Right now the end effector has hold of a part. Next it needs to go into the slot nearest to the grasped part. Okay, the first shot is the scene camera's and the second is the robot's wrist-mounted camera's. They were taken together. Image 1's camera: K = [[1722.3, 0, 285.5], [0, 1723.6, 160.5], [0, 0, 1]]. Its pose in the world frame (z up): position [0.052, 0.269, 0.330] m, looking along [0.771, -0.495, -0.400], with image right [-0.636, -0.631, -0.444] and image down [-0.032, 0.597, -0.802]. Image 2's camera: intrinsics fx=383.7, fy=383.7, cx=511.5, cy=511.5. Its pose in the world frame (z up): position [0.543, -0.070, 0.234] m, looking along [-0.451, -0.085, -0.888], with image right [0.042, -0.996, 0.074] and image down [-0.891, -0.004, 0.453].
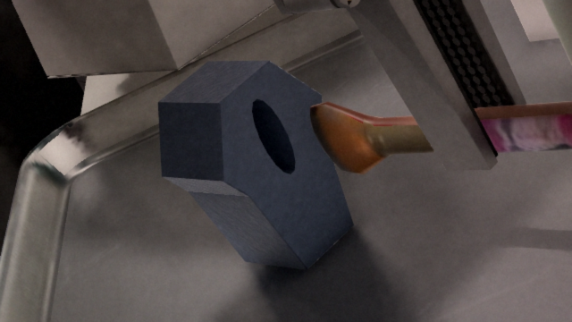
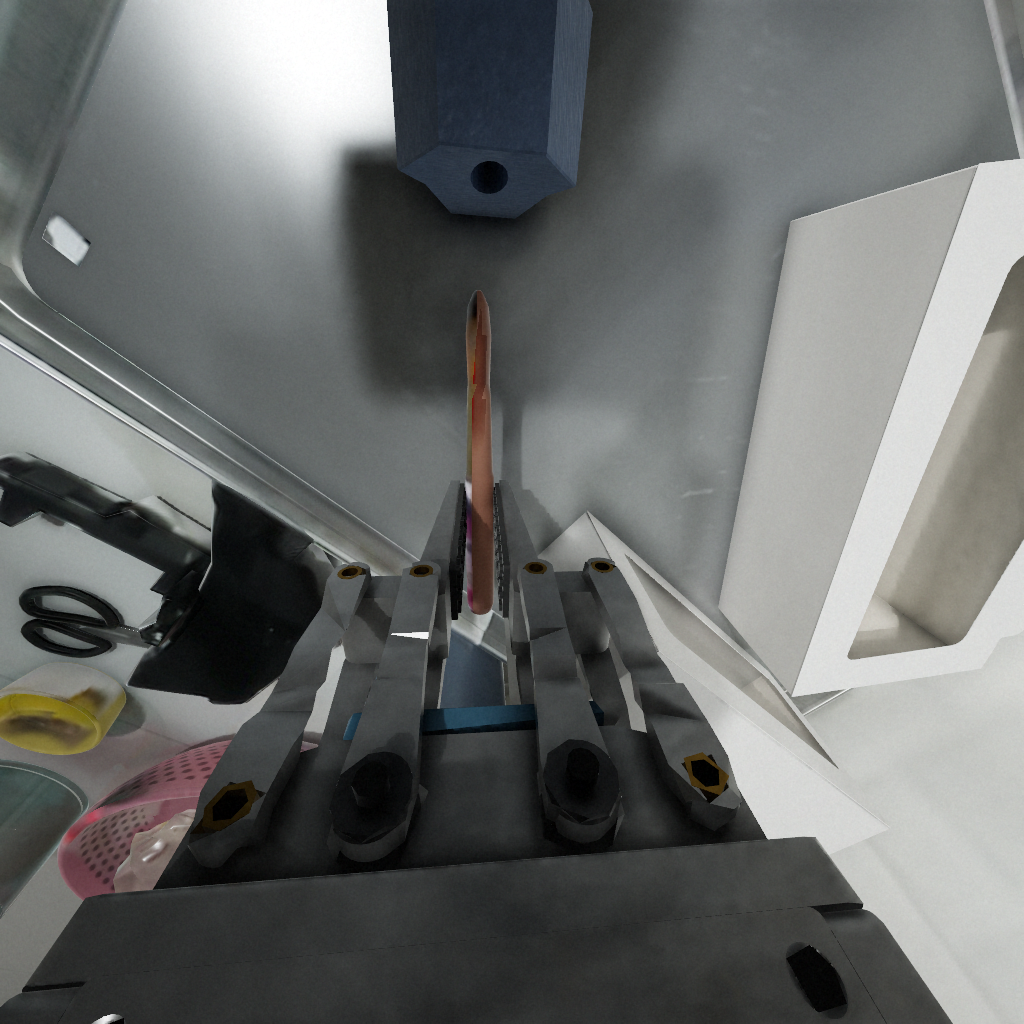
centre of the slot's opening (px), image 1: (273, 136)
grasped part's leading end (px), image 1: (321, 139)
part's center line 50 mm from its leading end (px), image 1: (409, 134)
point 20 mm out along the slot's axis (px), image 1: (306, 138)
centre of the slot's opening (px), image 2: (489, 179)
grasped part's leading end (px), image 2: (477, 292)
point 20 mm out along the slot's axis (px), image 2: (487, 249)
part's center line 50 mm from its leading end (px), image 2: (479, 426)
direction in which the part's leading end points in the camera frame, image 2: [0.02, -0.92, -0.40]
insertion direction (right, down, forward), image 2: [0.05, -0.89, -0.45]
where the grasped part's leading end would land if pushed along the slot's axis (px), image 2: (478, 176)
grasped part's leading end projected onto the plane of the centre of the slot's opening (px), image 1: (265, 137)

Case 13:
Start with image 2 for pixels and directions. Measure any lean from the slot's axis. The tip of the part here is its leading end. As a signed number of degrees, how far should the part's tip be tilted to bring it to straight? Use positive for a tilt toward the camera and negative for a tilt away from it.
+4°

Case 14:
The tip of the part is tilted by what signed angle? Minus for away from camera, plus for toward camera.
-4°

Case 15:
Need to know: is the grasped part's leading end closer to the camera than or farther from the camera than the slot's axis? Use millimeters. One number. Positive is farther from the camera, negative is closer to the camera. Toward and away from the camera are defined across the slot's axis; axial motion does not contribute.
-2
